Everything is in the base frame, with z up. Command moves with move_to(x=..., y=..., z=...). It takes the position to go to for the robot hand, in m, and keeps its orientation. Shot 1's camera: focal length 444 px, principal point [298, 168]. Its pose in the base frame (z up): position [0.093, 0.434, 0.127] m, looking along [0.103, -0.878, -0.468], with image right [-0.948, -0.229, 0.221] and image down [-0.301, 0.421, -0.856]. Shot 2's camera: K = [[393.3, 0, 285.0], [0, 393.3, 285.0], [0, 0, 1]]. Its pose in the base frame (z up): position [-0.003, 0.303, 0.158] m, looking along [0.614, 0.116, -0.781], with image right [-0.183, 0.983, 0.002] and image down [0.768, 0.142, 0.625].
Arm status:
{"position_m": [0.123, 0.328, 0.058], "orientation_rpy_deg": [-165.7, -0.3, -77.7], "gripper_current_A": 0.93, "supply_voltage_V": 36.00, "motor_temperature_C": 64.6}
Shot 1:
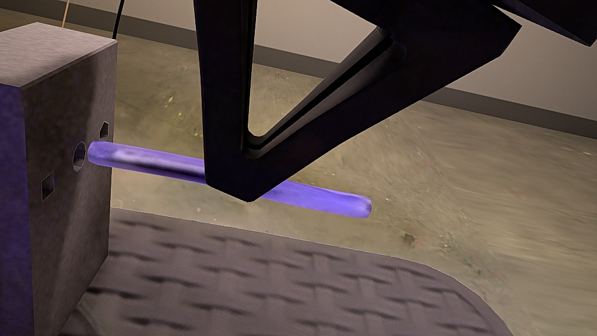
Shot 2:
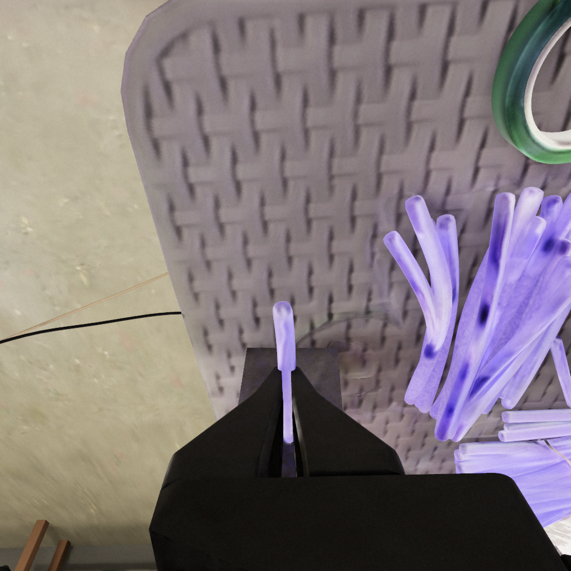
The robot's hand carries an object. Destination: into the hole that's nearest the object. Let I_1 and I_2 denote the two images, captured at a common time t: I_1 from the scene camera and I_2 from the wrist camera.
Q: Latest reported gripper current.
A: 0.93 A

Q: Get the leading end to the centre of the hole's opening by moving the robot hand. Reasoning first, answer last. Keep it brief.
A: Now at [0.123, 0.328, 0.058]
Move by [0.003, 0.000, -0.003]
x: 0.123 + 0.003 = 0.126
y: 0.328 + 0.000 = 0.328
z: 0.058 - 0.003 = 0.055
Answer: move_to(x=0.126, y=0.328, z=0.055)

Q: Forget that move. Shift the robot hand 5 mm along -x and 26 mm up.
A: move_to(x=0.118, y=0.328, z=0.084)
